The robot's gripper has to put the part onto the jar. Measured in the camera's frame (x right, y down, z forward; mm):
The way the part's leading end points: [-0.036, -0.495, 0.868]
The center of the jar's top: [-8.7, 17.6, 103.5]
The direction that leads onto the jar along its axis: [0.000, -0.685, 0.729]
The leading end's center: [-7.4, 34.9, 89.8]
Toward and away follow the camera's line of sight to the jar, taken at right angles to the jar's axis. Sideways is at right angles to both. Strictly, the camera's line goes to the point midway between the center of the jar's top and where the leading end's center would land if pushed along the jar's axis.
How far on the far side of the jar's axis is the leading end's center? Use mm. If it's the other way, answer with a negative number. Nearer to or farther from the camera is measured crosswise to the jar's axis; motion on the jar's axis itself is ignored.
+3.1
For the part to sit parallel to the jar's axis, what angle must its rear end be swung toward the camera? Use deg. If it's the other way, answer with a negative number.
-14
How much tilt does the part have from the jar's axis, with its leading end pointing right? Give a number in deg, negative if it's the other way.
-1
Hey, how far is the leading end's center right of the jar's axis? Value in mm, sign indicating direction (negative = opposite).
+1.6
